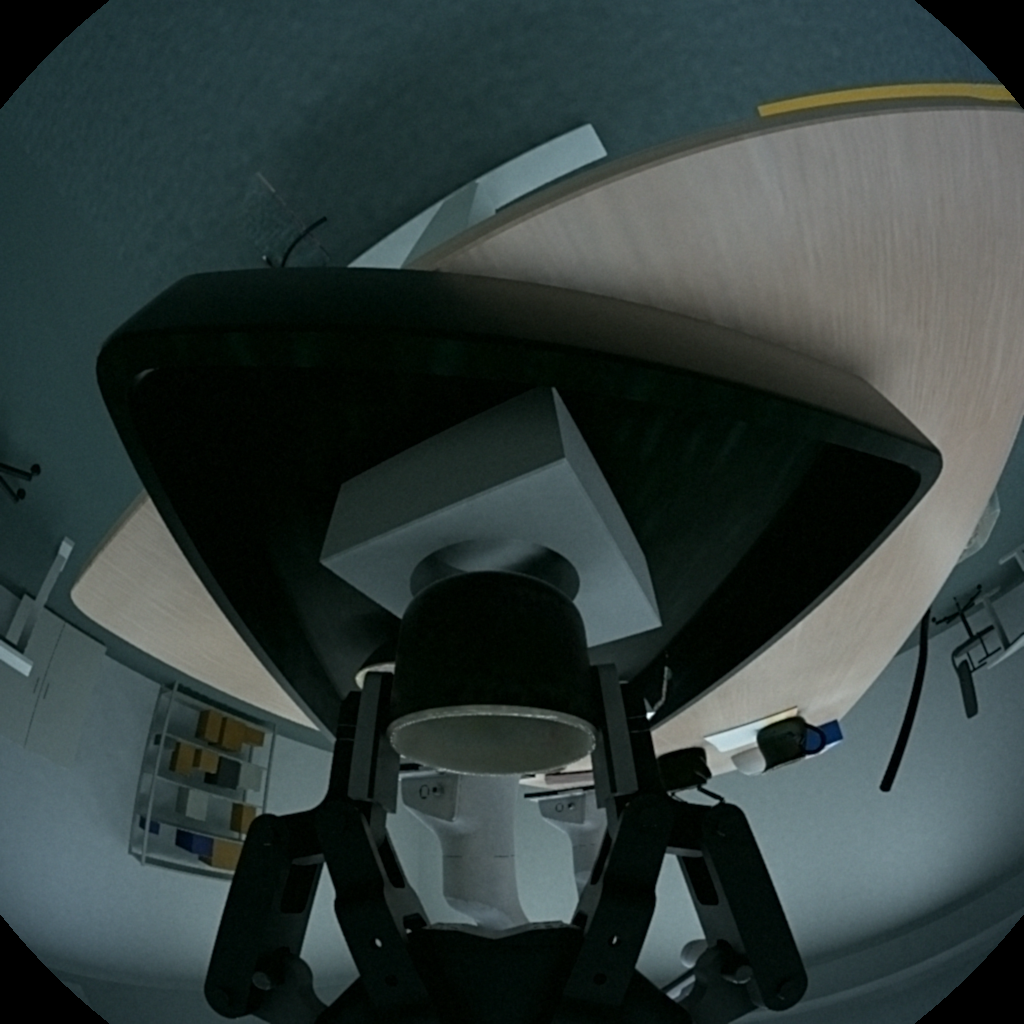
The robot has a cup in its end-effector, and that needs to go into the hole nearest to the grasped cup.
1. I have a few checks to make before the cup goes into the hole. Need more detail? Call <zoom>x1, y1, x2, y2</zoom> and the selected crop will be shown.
<zoom>270, 400, 670, 800</zoom>
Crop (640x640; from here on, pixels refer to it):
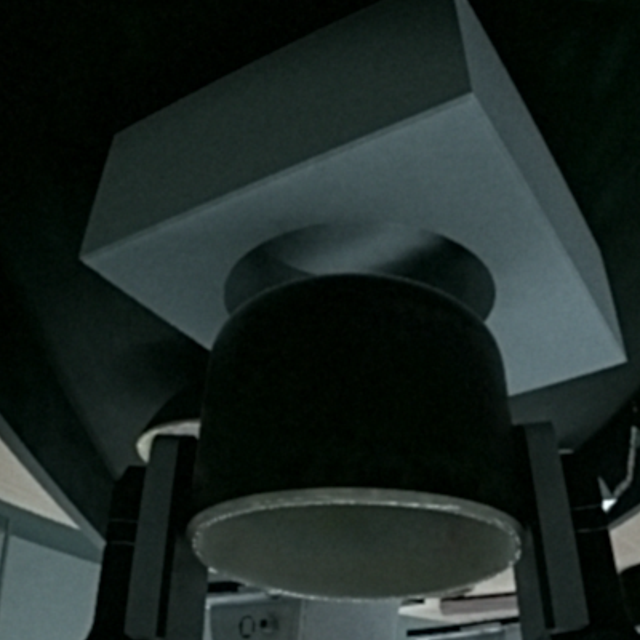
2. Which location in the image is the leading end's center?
[356, 350]
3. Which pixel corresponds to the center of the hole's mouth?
[359, 306]
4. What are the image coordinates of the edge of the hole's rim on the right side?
[495, 303]
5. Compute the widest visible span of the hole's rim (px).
272 px
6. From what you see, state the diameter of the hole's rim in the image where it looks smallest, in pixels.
147 px
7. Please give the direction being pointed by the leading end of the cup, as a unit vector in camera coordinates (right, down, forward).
[-0.01, -0.67, 0.74]
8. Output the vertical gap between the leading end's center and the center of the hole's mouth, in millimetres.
12.2 mm
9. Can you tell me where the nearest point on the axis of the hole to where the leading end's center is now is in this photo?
[360, 356]
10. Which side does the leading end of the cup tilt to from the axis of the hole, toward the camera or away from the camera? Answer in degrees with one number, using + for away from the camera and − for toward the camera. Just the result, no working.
6
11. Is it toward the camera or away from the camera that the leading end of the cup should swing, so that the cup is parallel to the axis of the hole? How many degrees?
toward, 6°
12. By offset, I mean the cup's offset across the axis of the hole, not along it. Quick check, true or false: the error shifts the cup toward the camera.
True
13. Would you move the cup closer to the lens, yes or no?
No
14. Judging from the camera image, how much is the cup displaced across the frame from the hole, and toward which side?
0.8 mm toward the left
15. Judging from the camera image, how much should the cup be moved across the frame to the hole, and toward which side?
0.8 mm toward the right
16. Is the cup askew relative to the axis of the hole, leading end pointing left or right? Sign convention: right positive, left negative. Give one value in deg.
1
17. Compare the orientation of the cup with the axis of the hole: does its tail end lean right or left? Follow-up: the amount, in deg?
left, 1°
